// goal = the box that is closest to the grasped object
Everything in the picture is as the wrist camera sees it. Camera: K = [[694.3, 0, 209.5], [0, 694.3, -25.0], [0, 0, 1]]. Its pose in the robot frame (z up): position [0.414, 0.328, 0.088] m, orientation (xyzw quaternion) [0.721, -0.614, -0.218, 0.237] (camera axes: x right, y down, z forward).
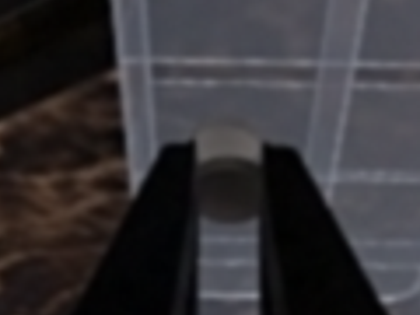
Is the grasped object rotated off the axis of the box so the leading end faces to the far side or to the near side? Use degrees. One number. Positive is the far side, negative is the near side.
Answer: 4

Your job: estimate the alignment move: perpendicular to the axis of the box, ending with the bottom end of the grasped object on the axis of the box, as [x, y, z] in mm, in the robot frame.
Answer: [8.4, 0.8, 0.0]

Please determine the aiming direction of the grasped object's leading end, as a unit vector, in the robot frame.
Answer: [-0.06, -0.02, -1.00]

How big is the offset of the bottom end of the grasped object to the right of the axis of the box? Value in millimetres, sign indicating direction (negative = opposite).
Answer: -1

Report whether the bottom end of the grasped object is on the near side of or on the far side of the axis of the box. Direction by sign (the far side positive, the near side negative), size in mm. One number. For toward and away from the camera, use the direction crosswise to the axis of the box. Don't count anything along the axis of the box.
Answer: 8

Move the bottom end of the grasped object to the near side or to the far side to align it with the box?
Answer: near side

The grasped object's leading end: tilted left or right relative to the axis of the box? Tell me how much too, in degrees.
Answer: 1° right
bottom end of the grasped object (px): (229, 177)
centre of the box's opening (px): (234, 123)
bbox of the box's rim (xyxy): [123, 61, 349, 177]
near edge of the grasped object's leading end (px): (229, 148)
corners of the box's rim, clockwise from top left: (123, 61), (349, 65), (329, 177), (134, 173)
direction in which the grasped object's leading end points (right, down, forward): [0.04, -0.55, 0.83]
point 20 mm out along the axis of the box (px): (234, 252)
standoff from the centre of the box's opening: 3 mm
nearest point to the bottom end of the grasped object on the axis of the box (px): (234, 140)
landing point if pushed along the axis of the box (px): (229, 160)
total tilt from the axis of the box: 4°
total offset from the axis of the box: 8 mm
